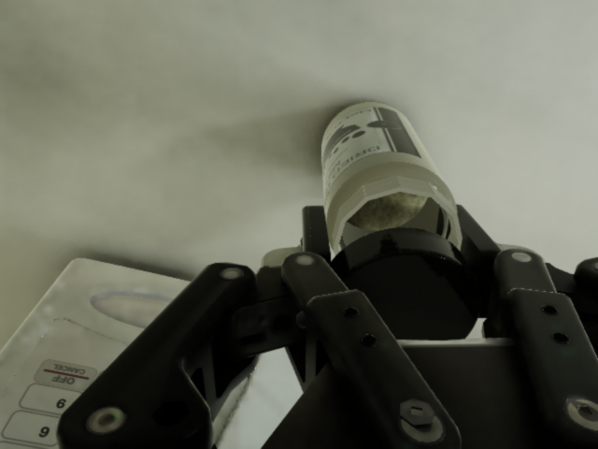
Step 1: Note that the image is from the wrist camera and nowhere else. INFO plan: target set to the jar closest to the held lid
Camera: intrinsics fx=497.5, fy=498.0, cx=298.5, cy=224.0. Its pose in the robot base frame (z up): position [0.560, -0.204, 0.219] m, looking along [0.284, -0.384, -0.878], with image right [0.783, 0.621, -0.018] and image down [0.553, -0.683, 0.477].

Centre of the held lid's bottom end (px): (394, 289)
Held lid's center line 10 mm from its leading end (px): (400, 311)
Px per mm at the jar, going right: 3.4
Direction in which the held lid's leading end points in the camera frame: [-0.02, -0.54, 0.84]
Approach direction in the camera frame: [0.02, -0.48, 0.88]
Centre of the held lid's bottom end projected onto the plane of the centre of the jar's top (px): (391, 277)
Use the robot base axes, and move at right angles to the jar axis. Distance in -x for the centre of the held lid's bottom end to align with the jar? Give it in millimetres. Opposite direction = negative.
6
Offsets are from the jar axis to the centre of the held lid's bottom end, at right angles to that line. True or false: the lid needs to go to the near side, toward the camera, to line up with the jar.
True
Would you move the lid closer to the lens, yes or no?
Yes
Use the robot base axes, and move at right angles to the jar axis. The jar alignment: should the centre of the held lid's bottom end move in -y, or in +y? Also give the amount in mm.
+y, 9 mm
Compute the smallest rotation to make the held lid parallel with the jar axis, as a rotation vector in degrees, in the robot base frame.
[-2, -4, 0]
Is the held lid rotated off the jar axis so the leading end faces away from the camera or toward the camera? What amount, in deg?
Toward, 4°
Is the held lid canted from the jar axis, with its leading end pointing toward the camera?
Yes
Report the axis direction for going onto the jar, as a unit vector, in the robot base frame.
[0.00, 0.00, -1.00]
